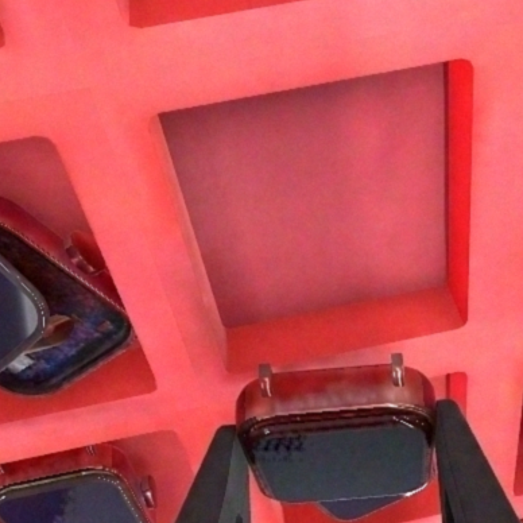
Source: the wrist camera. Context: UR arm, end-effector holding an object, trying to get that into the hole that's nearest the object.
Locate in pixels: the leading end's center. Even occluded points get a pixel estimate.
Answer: (338, 407)
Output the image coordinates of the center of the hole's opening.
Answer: (333, 240)
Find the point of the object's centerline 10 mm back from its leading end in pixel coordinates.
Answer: (341, 454)
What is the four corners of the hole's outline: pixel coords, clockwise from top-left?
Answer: (141, 116), (475, 55), (469, 328), (227, 378)
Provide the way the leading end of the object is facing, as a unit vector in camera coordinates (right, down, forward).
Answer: [-0.08, -0.88, 0.46]
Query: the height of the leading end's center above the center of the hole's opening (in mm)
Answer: 23.7
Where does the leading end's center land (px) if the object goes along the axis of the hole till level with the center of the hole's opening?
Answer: (318, 322)
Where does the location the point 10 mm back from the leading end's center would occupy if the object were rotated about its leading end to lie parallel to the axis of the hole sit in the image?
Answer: (348, 447)
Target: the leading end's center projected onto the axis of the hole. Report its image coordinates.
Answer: (357, 326)
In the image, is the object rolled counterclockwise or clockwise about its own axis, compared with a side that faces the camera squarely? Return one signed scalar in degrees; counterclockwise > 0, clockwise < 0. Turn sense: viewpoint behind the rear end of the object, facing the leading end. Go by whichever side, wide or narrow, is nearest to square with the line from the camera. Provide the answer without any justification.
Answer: +2
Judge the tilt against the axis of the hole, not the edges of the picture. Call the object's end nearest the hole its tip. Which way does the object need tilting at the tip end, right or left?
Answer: Left
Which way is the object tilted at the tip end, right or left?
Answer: Right
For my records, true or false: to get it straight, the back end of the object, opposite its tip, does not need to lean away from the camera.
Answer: True
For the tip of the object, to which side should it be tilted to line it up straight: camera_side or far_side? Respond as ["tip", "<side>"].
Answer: ["tip", "far_side"]
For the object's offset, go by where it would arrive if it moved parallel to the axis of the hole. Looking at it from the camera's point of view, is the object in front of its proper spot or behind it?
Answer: behind
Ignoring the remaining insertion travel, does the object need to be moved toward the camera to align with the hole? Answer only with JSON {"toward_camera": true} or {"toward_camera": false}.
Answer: {"toward_camera": true}
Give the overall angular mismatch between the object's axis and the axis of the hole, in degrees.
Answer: 15
